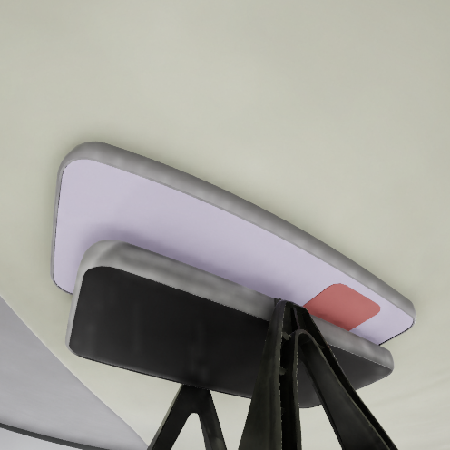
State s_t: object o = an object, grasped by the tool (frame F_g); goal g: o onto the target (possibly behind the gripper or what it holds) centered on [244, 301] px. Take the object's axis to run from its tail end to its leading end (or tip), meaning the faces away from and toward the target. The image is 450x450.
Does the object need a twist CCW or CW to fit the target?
It needs a 2° twist CCW.

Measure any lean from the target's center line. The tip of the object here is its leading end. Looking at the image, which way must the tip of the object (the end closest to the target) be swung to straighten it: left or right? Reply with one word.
right

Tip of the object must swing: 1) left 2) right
2

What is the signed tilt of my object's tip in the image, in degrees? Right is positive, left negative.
-3°

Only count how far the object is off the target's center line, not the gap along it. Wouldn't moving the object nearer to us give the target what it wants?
Yes
